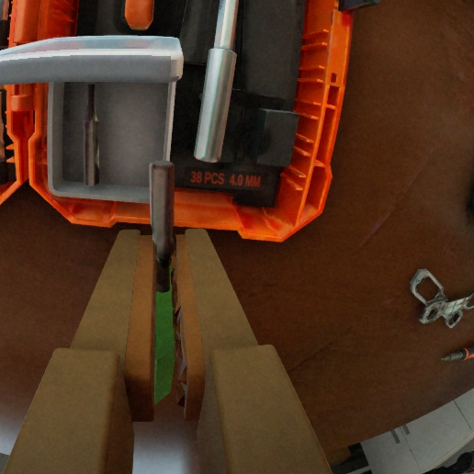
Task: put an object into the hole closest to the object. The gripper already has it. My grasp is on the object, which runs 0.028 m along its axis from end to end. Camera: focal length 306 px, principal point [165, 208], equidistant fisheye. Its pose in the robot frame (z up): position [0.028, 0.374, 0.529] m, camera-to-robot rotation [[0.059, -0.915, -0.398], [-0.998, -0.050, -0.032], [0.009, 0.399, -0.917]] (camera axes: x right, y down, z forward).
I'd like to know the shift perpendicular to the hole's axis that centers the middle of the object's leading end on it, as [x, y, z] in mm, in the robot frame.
[0.0, 2.3, -3.7]

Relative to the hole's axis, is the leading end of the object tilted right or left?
right

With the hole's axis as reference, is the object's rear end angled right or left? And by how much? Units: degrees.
left, 4 deg

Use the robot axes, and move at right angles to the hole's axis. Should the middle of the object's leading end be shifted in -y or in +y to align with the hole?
+y

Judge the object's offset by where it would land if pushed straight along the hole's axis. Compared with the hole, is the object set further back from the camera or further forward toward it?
Further forward

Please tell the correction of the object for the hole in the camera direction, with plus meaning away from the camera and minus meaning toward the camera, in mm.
+4 mm

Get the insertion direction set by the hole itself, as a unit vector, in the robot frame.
[-1.00, 0.00, 0.00]

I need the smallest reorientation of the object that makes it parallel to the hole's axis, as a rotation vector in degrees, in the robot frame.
[0, 0, -4]
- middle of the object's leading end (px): [163, 289]
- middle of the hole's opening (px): [150, 340]
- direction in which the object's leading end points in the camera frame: [0.01, 0.92, 0.39]
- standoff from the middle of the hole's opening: 21 mm
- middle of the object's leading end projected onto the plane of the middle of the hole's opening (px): [158, 351]
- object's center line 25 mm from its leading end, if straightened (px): [171, 179]
